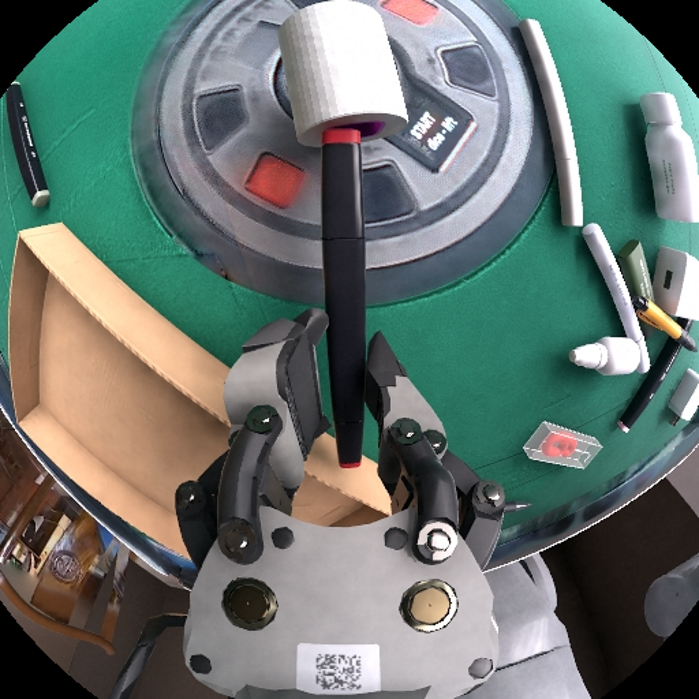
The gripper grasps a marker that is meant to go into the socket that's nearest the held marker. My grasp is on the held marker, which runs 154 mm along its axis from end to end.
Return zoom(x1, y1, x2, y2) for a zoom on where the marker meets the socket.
zoom(210, 70, 410, 270)
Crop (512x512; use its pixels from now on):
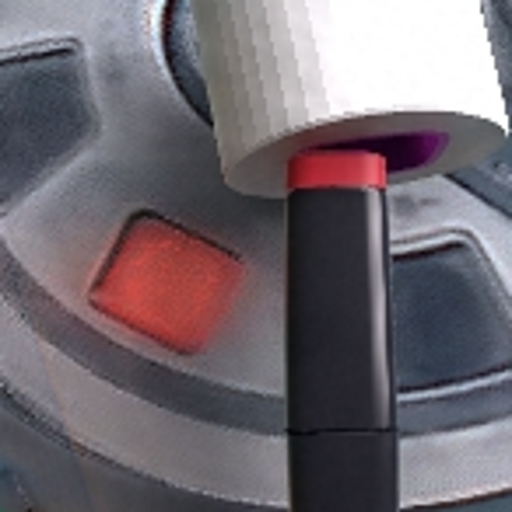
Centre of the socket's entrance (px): (367, 158)
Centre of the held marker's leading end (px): (333, 158)
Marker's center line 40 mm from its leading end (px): (341, 444)
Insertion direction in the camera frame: [-0.18, -0.89, -0.42]
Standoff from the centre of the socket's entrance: 1.2 mm
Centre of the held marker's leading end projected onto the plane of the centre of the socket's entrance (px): (332, 150)
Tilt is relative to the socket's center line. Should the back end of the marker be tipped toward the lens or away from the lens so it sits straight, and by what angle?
Toward the lens, 5°
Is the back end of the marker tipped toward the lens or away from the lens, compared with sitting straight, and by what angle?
Away from the lens, 5°
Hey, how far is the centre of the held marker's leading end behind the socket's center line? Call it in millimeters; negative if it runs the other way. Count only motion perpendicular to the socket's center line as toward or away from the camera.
-6.9
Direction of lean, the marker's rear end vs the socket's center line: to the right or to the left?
Left
